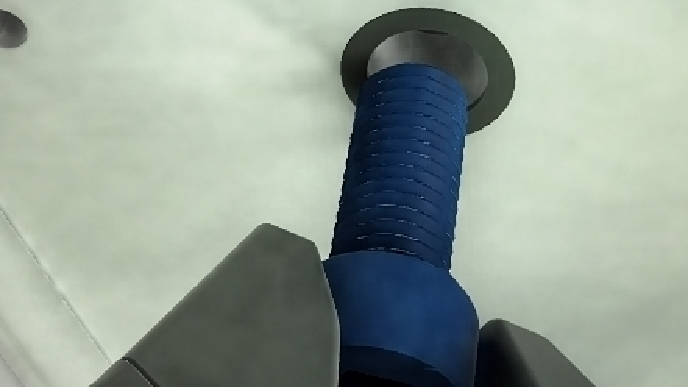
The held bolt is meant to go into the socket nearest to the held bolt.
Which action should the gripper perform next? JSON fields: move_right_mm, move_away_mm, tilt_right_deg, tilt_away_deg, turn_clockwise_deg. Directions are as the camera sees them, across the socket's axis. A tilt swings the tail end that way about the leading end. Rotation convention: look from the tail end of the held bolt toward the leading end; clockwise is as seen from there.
{"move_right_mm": 0.7, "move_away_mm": -1.5, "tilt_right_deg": 0, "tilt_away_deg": -1, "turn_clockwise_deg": 0}
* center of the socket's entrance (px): (427, 76)
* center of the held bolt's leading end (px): (413, 103)
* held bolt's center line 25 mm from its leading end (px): (374, 370)
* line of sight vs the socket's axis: 41°
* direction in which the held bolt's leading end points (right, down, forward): [0.16, -0.69, 0.70]
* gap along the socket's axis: 1.5 mm
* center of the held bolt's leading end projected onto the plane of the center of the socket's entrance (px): (415, 90)
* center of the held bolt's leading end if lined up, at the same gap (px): (425, 89)
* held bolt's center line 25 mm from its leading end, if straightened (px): (373, 367)
